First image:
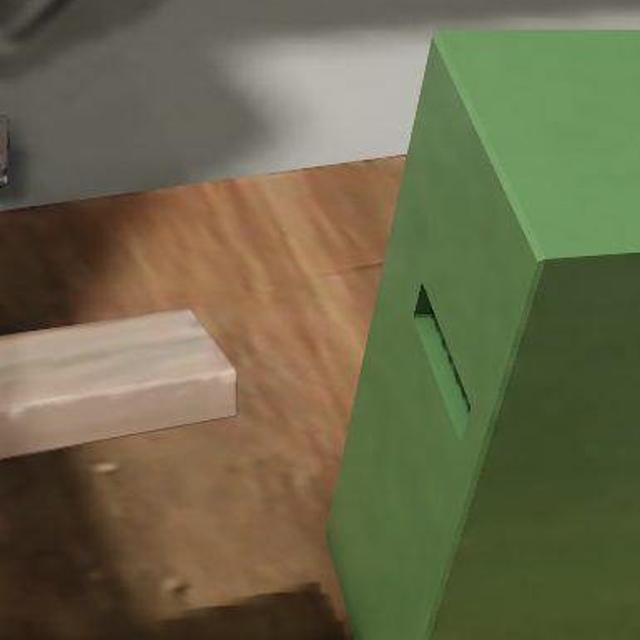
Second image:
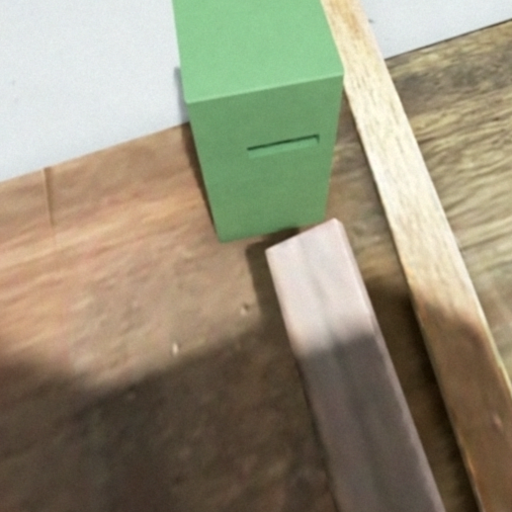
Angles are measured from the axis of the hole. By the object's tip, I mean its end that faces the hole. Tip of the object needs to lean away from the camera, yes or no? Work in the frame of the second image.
Yes

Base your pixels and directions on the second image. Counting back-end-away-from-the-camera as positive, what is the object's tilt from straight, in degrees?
2 degrees

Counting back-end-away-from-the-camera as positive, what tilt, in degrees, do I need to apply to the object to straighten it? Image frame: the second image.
-2 degrees

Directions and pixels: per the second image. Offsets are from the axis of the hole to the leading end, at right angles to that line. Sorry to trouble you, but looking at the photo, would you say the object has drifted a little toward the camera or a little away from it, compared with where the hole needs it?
toward

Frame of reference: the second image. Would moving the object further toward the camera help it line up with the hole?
No

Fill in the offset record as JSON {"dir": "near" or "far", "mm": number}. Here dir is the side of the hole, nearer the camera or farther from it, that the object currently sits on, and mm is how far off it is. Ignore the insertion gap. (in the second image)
{"dir": "near", "mm": 3.0}

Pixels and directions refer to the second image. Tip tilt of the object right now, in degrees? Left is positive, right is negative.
+4°

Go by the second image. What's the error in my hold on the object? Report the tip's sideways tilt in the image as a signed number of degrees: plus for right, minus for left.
-4°

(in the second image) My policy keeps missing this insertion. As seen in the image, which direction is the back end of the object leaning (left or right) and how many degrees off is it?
Right, 4 degrees
